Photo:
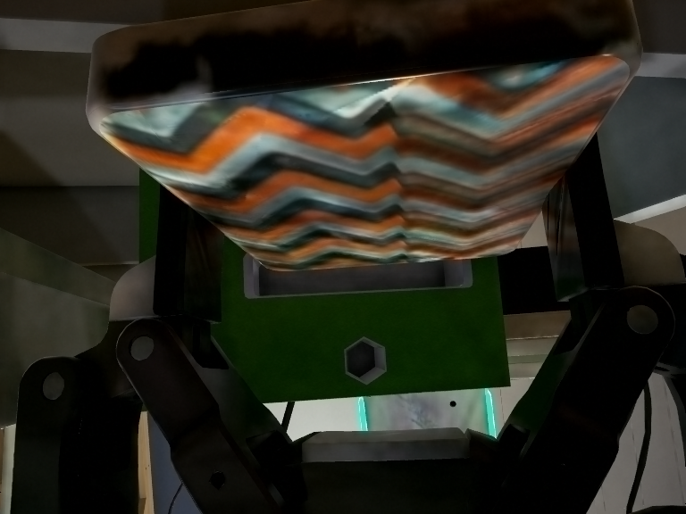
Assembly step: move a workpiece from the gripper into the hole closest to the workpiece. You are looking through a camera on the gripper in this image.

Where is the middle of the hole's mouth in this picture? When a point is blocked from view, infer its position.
(359, 269)
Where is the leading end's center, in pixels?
(386, 244)
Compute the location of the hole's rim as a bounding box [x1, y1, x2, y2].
[252, 244, 464, 296]
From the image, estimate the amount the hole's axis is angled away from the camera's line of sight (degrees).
10
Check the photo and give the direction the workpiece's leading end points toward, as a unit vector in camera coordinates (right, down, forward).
[0.14, 0.25, 0.96]
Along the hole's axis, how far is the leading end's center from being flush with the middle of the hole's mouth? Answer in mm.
Unclear from nearly end-on: probably 28 to 49 mm. A side view would help.
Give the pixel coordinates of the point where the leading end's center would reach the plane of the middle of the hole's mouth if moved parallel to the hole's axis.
(373, 258)
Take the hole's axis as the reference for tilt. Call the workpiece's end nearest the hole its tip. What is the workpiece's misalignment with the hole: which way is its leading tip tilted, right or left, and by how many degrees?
Right, 13 degrees
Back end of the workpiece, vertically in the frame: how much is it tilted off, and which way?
5°, up
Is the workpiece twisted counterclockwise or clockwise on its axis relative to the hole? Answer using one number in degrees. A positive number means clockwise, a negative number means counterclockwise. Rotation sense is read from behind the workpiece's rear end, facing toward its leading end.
+1
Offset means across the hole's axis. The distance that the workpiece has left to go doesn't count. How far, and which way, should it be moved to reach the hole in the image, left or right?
5.7 mm left
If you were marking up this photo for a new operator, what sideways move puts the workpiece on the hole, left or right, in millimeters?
Left, 5.7 mm
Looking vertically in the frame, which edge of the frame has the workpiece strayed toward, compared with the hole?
The top edge
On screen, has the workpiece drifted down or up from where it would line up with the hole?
Up
